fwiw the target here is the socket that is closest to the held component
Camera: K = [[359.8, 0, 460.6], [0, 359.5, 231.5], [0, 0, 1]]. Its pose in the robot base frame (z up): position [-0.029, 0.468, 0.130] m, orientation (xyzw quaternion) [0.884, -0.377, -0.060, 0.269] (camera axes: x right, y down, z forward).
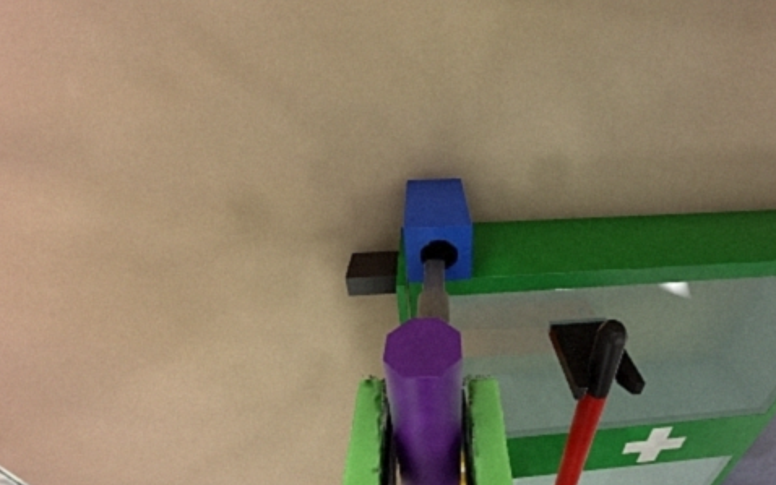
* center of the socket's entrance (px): (439, 255)
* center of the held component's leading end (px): (434, 264)
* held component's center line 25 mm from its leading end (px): (433, 305)
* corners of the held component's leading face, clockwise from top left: (426, 257), (443, 257), (443, 271), (426, 271)
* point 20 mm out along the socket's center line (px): (441, 286)
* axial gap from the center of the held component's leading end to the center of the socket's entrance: 2.4 mm
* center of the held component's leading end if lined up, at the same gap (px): (439, 259)
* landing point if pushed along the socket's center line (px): (434, 261)
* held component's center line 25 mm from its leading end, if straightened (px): (437, 305)
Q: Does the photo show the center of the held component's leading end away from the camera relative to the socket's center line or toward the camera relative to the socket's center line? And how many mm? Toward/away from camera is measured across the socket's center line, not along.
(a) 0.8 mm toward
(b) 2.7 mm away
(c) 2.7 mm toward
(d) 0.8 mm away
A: b
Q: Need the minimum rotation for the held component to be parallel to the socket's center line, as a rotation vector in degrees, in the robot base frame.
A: [3, 1, 0]
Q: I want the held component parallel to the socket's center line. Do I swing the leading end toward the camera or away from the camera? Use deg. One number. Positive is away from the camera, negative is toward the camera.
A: -1
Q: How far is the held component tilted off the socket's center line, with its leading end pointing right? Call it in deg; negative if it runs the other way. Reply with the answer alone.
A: 3
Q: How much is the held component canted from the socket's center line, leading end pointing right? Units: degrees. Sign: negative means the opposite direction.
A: 3
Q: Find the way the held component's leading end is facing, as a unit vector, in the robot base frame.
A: [0.02, -0.05, -1.00]
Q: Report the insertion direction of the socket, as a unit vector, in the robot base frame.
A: [0.00, 0.00, -1.00]
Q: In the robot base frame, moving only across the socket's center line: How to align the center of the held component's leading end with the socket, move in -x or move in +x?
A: +x
